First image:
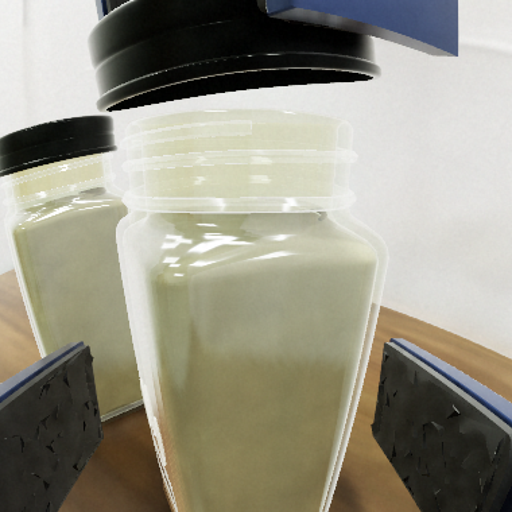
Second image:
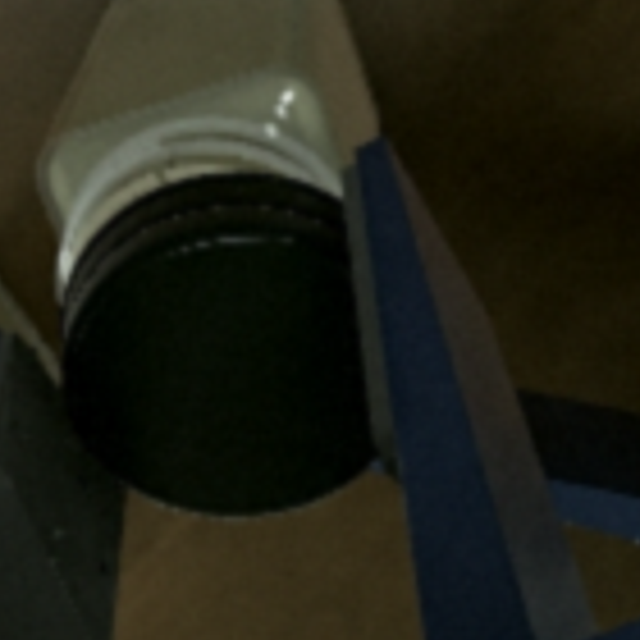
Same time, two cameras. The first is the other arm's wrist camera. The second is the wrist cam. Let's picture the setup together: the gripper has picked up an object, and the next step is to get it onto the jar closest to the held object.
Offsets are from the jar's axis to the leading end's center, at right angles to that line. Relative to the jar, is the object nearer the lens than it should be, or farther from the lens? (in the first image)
Nearer

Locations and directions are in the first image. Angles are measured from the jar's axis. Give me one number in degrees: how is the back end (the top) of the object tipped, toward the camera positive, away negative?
+5°

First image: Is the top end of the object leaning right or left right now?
Left

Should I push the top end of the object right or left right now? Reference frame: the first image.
Right

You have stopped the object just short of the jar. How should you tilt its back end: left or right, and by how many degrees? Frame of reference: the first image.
Right, 8°
